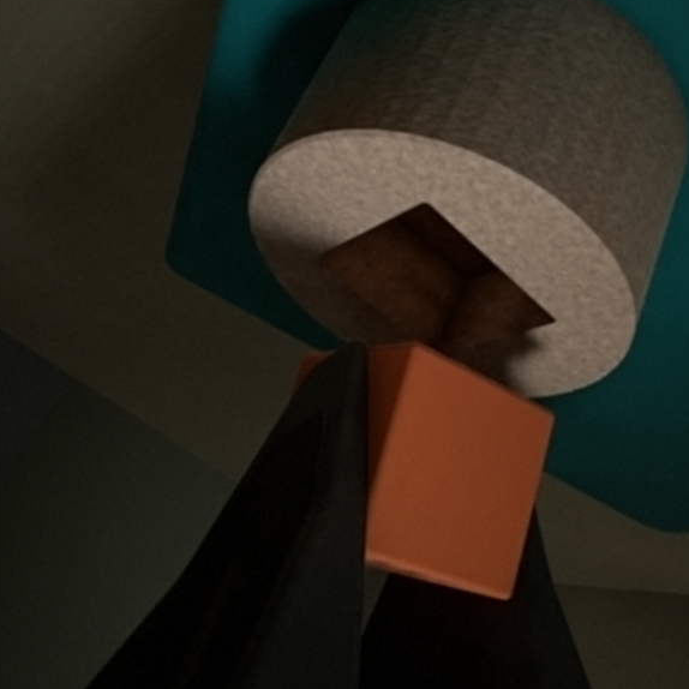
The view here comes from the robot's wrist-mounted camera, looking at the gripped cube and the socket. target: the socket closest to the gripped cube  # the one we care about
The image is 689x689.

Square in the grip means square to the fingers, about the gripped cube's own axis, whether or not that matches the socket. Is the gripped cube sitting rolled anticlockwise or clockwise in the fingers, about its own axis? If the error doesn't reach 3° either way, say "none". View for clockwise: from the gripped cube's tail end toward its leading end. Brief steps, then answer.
Across its leading end, its midline runs from (354, 346) to (490, 412)
Square in the fingers, that would run from (354, 346) to (490, 412)
So it's rolled about 0°
=> none
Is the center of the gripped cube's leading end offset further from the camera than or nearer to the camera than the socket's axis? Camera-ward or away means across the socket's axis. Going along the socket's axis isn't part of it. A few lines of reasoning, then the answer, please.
Leading end at (426, 381), socket at (431, 288)
Gap along the axis ≈ 15.5 mm
Pushed straight in, it lands at (459, 304)
Its miss has a component of 3.8 px further from the camera
Scale that way ≈ 3.26 px/mm
Offset = 3.8 / 3.26 = 1.2 mm
=> further
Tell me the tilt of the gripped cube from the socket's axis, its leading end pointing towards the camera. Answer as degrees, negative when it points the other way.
12
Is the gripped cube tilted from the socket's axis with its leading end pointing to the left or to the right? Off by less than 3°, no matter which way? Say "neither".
left
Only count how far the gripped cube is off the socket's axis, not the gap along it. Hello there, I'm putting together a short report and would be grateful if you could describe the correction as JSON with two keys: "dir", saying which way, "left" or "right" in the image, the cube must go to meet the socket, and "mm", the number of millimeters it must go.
{"dir": "left", "mm": 5.2}
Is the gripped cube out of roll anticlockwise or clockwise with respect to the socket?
clockwise
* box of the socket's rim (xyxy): [313, 200, 558, 355]
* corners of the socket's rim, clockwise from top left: (313, 257), (426, 200), (558, 321), (435, 355)
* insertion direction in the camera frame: [0.36, -0.84, 0.41]
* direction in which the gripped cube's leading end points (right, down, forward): [0.27, -0.94, 0.21]
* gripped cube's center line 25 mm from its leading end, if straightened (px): (367, 522)
